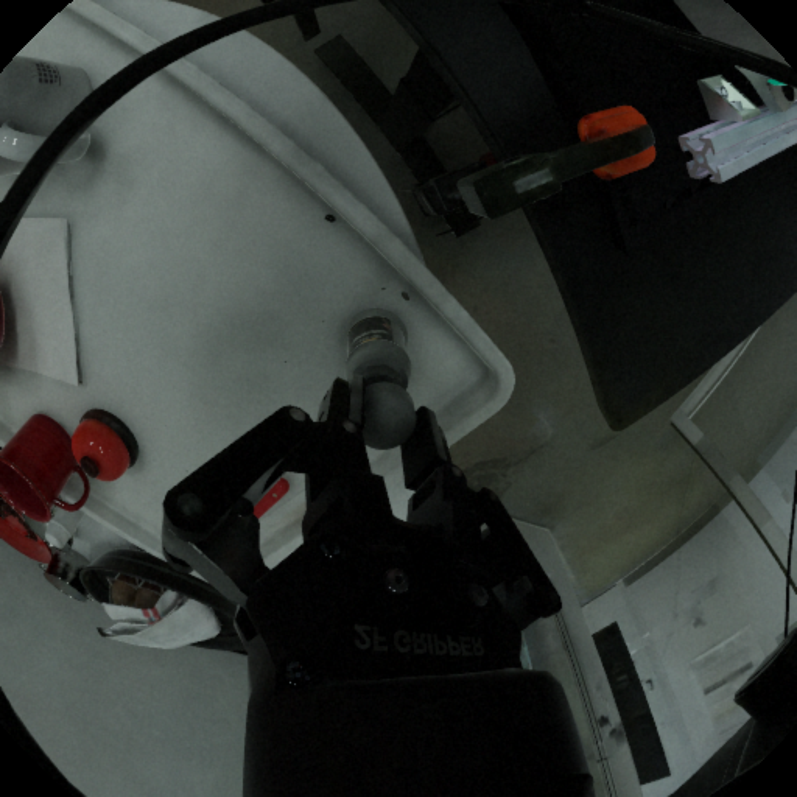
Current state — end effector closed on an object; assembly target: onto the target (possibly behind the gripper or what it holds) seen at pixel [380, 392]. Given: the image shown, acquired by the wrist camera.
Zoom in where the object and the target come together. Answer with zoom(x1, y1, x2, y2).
zoom(300, 290, 460, 450)
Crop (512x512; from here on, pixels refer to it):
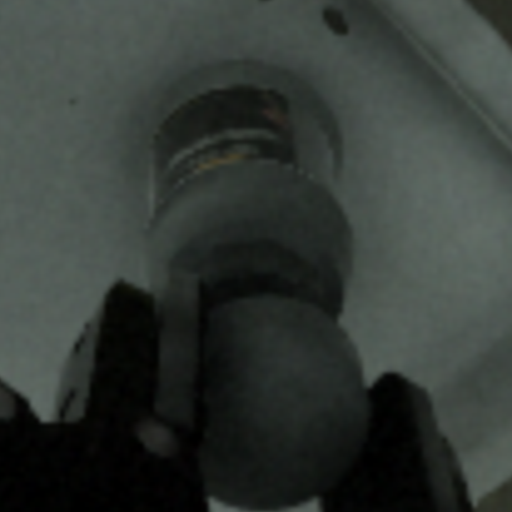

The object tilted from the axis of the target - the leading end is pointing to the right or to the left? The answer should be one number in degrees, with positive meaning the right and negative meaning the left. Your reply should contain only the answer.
-6.1

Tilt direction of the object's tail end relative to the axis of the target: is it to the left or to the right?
right

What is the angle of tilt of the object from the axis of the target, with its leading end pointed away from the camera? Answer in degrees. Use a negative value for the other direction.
10.2

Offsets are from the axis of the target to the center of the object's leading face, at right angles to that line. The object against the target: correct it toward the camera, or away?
away

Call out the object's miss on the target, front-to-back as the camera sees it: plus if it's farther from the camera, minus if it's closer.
-1.8 mm
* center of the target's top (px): x=254, y=328
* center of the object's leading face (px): x=260, y=395
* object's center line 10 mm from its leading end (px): x=271, y=426
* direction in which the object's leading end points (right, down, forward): [-0.19, -0.40, 0.90]
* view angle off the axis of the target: 33.4°
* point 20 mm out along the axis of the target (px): x=260, y=402
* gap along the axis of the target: 20.4 mm
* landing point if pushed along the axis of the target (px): x=253, y=319
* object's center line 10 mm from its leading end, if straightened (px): x=264, y=437
